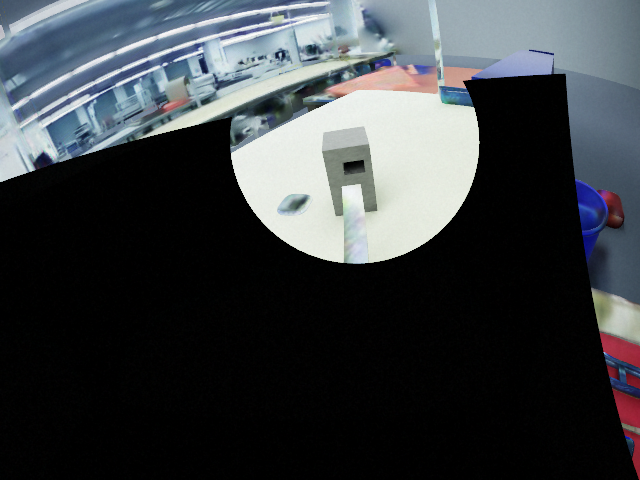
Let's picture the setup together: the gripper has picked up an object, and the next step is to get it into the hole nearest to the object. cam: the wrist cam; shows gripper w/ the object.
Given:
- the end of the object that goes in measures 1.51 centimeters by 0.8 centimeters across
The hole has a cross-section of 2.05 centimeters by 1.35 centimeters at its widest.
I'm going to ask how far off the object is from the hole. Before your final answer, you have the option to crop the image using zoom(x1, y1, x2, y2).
zoom(300, 120, 420, 240)
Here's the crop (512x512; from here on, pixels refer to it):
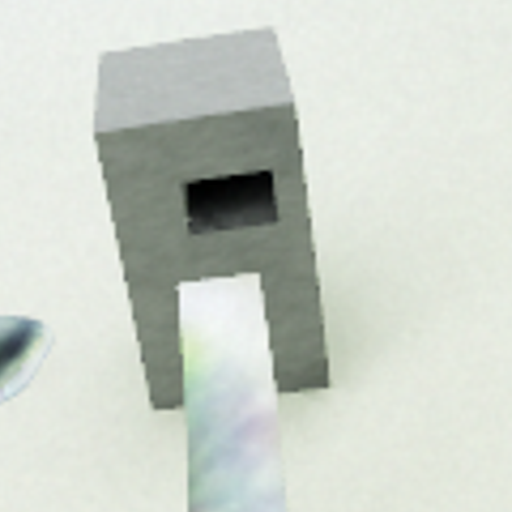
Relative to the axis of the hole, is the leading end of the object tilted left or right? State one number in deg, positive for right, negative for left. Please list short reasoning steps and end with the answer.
Leading end at (220, 295)
30 mm back along its center line: (230, 396)
If it were straight, that would be at (229, 383)
The difference has a component of 0.4 px right
At about 5.89 px/mm, that's 0.4 / 5.89 = 0.1 mm
Its back end leans asin(0.1 / 30) = 0° that way
=> 0
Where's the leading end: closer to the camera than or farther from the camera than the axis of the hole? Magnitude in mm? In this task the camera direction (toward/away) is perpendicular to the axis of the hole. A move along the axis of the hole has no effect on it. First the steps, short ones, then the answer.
Leading end at (220, 295), hole at (230, 202)
Gap along the axis ≈ 51.4 mm
Pushed straight in, it lands at (209, 182)
Its miss has a component of 23.0 px closer to the camera
Scale that way ≈ 4.04 px/mm
Offset = 23.0 / 4.04 = 5.7 mm
=> 5.7 mm closer
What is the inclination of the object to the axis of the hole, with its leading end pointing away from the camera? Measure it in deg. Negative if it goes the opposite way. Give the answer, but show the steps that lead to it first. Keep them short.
If it were straight, the object would be seen about 30° from end-on
It's seen about 35° from end-on
Its back end leans 35 - 30 = 5° farther from the camera, so its leading end points closer to the camera
=> -5
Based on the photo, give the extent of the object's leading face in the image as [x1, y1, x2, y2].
[178, 273, 262, 317]
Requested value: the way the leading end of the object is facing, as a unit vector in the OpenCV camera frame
[0.02, -0.70, 0.71]
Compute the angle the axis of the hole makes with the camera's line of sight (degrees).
26
